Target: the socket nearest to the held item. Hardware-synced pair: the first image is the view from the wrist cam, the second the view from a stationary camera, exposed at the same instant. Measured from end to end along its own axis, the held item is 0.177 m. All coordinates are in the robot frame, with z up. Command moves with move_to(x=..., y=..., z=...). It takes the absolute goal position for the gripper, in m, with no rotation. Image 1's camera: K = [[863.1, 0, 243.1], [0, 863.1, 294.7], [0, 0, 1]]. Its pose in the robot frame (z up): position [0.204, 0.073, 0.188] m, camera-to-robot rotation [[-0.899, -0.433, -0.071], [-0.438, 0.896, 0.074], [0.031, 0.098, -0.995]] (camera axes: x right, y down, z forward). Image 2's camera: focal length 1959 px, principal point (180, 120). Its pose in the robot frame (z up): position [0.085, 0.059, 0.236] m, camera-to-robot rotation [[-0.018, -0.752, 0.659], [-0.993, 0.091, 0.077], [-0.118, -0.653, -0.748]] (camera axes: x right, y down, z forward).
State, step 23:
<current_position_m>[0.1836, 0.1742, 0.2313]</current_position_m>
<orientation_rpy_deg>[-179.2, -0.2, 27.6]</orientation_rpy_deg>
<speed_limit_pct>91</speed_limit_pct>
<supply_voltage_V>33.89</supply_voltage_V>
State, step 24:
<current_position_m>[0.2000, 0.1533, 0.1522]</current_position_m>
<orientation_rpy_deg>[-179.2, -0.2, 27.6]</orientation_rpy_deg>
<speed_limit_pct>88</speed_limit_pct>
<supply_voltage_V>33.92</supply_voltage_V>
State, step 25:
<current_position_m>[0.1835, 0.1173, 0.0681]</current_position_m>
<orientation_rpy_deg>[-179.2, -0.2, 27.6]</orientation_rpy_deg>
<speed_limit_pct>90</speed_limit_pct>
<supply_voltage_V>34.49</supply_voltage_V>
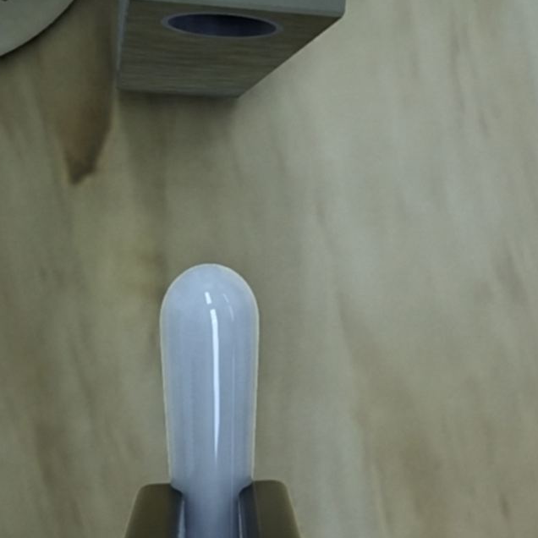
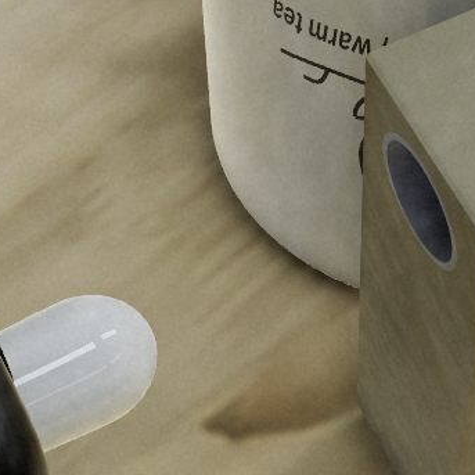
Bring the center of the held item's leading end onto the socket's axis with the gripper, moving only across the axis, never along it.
move_to(x=0.1832, y=0.1172, z=0.0705)
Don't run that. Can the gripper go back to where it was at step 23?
move_to(x=0.1836, y=0.1742, z=0.2313)
